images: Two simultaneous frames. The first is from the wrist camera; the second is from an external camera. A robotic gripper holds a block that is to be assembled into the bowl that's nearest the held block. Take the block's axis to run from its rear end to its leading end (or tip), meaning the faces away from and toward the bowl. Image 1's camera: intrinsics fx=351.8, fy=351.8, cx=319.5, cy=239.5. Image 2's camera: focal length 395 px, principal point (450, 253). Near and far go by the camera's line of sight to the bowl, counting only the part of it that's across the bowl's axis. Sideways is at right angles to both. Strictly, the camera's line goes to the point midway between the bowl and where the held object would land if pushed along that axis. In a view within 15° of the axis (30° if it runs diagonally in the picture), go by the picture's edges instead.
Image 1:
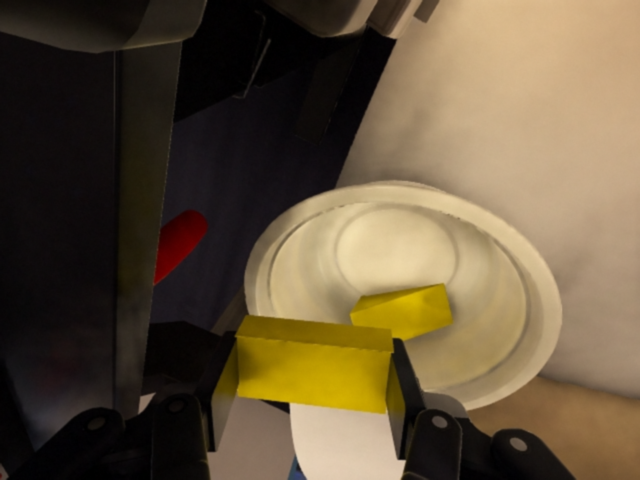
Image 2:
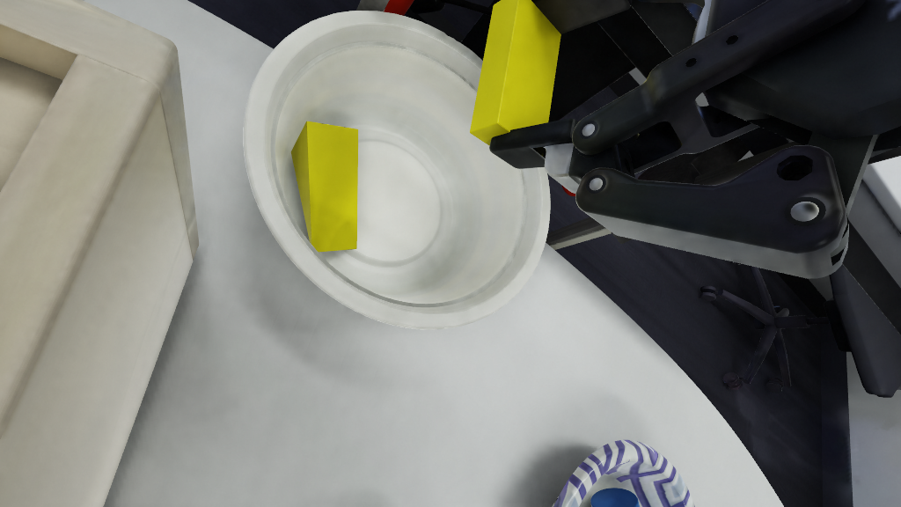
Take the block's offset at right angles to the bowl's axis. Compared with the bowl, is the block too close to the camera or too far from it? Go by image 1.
Too close

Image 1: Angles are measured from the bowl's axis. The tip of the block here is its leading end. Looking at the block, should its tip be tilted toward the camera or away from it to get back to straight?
toward

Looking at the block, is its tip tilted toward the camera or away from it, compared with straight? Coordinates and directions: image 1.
away

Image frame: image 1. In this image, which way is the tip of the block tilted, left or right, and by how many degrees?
Left, 6.4 degrees

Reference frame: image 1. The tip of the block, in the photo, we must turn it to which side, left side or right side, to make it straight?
right

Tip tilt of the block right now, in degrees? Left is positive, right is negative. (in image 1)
+6.4°

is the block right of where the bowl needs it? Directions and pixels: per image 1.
no
